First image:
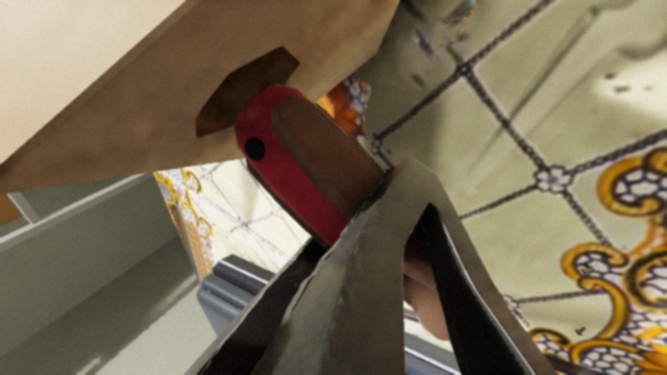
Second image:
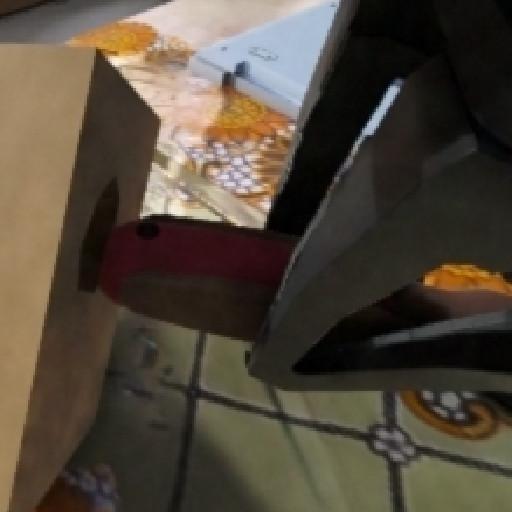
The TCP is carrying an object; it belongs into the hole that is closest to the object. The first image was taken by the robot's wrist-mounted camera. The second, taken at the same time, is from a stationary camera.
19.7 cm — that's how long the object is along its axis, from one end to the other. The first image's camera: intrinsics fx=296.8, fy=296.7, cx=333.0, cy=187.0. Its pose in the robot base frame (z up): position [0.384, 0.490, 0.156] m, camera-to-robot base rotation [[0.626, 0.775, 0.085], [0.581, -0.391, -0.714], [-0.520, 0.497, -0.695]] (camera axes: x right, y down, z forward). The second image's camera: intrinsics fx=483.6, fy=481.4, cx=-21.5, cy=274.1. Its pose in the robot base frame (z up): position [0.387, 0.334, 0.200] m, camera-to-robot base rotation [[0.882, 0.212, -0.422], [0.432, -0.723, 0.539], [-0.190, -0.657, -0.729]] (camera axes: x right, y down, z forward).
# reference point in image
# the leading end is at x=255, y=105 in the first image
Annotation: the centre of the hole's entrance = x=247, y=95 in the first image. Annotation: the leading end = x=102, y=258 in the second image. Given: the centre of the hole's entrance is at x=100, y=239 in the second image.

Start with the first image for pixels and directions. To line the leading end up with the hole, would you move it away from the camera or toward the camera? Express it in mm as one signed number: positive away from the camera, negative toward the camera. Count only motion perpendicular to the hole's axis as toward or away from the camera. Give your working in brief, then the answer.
The first image: leading end at x=255, y=105, hole at x=247, y=95
The second image: leading end at x=102, y=258, hole at x=100, y=239
Let g be the gap along the axis, d the offset away from the first image's camera, and s the offset to the right in the first image
s ≈ 0.0 mm
In the first image it looks 3.4 mm out along the axis: 0.96 g + 0.29 d = 3.4
In the second image it looks 5.1 mm across the axis (down is positive): 1.0 d + 0.02 s = 5.1
Solving: g = 2.0 mm, d = 5.1 mm
Answer: -5.1

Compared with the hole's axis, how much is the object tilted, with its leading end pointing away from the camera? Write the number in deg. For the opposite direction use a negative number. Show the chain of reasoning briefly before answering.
Leading end at x=255, y=105
50 mm back along its center line: x=375, y=230
If it were straight, that would be at x=361, y=240
The difference has a component of 1.5 px toward the camera
At about 1.02 px/mm, that's 1.5 / 1.02 = 1.5 mm
Its back end leans asin(1.5 / 50) = 2° that way, so its leading end points away from the camera
Answer: +2

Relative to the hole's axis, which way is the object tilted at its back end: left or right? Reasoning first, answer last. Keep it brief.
Leading end at x=255, y=105
50 mm back along its center line: x=375, y=230
If it were straight, that would be at x=361, y=240
The difference has a component of 17.1 px right
At about 3.34 px/mm, that's 17.1 / 3.34 = 5.1 mm
Its back end leans asin(5.1 / 50) = 6° that way, so its leading end points left
Answer: right

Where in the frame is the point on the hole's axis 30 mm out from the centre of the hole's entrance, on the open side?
x=317, y=184

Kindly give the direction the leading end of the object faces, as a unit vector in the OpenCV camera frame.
[-0.69, -0.72, -0.08]

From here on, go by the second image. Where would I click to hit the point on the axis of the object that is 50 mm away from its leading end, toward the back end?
x=307, y=298

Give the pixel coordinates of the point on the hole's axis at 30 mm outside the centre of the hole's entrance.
x=215, y=263

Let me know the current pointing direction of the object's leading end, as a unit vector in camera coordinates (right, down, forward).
[-0.92, -0.20, 0.35]

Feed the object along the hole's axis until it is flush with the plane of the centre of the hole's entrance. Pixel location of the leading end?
x=95, y=257

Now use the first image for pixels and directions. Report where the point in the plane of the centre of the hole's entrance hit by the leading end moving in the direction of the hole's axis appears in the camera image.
x=251, y=99

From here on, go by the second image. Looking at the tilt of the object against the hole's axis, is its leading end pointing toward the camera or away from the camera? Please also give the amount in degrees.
toward, 6 degrees

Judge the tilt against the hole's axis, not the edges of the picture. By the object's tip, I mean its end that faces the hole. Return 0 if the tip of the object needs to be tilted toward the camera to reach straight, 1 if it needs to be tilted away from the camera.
1
